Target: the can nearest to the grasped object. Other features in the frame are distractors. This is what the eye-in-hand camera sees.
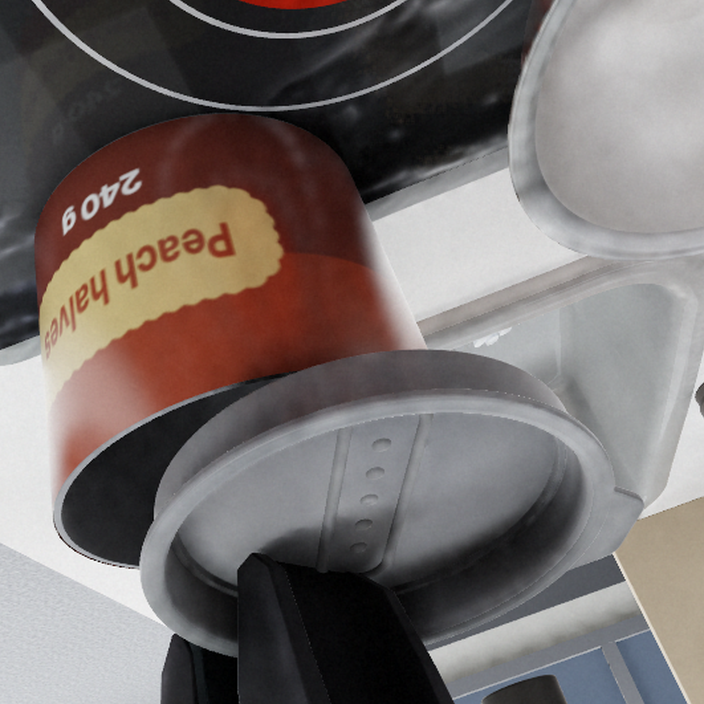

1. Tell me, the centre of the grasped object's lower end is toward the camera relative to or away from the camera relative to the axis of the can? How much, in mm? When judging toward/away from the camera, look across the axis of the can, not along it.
toward, 8.1 mm

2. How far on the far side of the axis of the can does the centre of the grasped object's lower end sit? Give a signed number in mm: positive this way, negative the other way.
-8.1

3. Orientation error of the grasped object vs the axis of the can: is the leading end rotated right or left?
right

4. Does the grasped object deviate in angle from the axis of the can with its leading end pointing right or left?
right

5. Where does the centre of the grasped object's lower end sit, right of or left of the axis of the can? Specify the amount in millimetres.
right, 14.8 mm

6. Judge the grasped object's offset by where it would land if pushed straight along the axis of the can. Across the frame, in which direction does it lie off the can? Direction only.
right

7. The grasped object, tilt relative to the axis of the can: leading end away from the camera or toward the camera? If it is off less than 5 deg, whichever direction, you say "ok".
away

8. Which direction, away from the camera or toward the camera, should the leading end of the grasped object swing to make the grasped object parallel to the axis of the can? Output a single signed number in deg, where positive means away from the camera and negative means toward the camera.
-10.4
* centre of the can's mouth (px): [264, 483]
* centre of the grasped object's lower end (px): [366, 490]
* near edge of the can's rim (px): [225, 390]
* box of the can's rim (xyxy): [61, 372, 448, 567]
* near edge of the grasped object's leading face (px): [341, 353]
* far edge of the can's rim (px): [290, 547]
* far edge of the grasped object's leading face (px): [384, 587]
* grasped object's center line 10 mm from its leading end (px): [382, 552]
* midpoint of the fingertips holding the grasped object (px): [275, 597]
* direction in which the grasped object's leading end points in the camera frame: [-0.16, -0.65, 0.74]
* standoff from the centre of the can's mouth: 9.3 mm
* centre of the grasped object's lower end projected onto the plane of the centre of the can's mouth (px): [348, 434]
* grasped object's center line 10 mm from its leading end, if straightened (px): [388, 556]
